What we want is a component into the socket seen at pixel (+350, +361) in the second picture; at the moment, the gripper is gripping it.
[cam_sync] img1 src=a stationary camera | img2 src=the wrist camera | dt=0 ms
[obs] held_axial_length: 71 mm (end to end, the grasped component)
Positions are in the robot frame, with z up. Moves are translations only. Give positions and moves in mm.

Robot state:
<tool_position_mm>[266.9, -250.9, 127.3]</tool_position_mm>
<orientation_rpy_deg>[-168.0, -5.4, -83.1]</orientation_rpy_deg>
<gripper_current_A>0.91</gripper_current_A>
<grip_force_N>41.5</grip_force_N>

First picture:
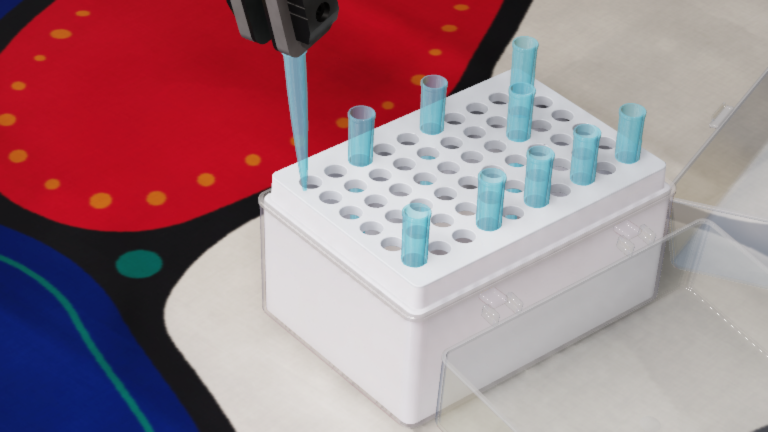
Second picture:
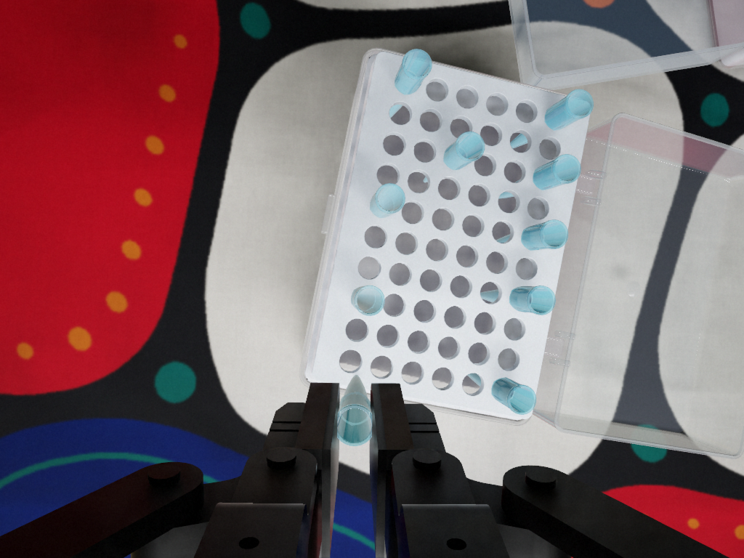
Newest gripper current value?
0.91 A
